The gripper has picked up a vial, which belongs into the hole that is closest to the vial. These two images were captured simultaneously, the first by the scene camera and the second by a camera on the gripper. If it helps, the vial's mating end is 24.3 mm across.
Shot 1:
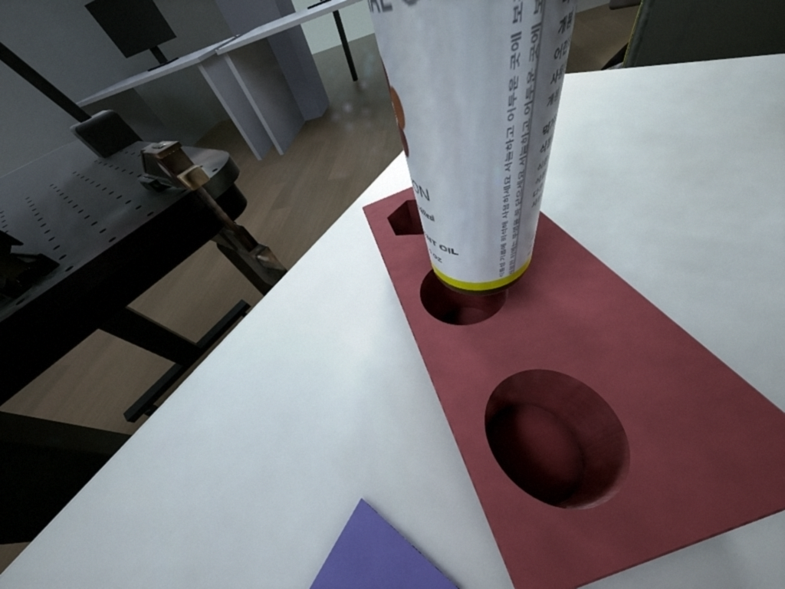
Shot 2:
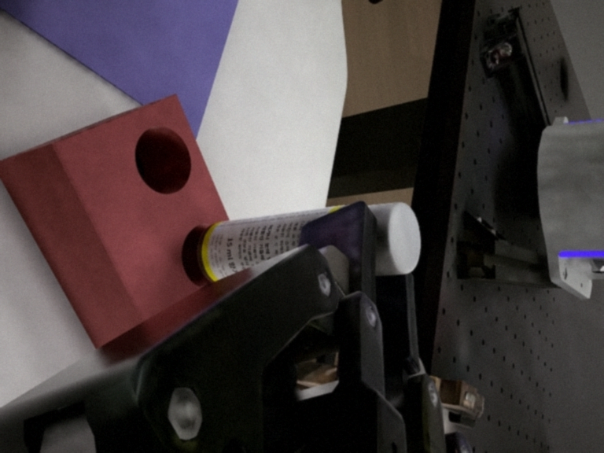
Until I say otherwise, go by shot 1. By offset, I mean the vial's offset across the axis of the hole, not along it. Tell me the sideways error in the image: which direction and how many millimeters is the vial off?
Right, 4.8 mm
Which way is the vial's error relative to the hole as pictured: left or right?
Right
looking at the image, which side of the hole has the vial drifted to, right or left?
right
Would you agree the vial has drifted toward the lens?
Yes
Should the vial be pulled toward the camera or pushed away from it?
pushed
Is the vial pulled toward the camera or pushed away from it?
pulled
